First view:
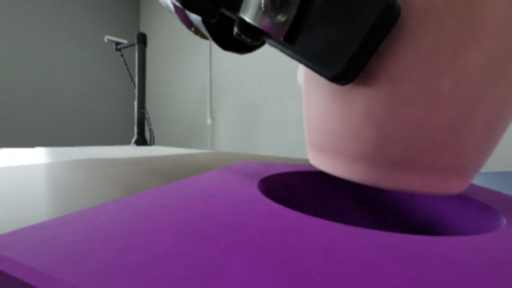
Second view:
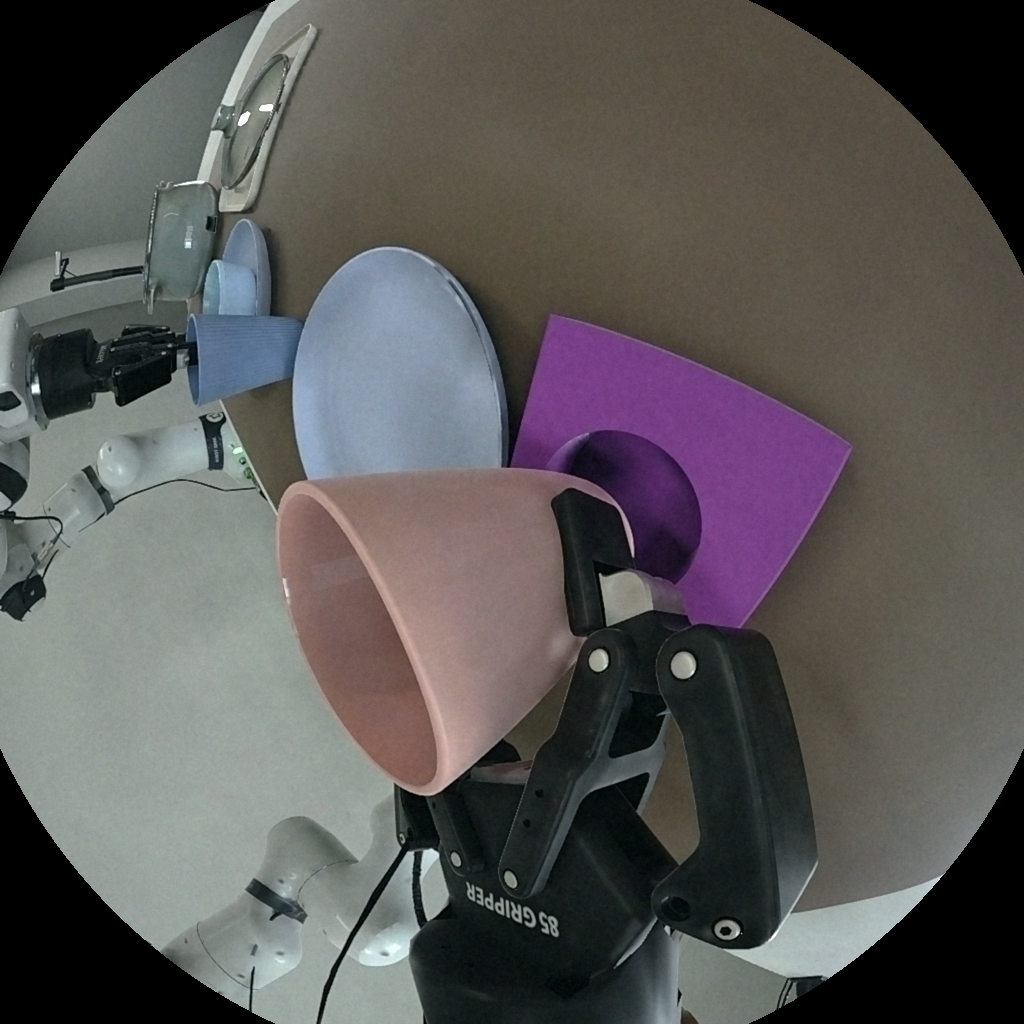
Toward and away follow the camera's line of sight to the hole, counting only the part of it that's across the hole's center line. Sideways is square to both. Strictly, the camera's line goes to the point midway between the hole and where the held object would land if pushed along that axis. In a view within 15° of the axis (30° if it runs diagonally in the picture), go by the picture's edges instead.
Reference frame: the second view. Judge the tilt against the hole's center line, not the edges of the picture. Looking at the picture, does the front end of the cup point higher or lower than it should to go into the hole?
lower

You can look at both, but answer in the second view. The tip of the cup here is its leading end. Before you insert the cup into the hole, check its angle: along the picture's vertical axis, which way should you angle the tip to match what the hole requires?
Up

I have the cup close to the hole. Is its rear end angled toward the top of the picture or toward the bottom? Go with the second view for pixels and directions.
Top

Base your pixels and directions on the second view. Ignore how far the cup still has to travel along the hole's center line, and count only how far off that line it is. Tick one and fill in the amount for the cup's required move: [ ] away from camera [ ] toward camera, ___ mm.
Toward camera, 17.9 mm
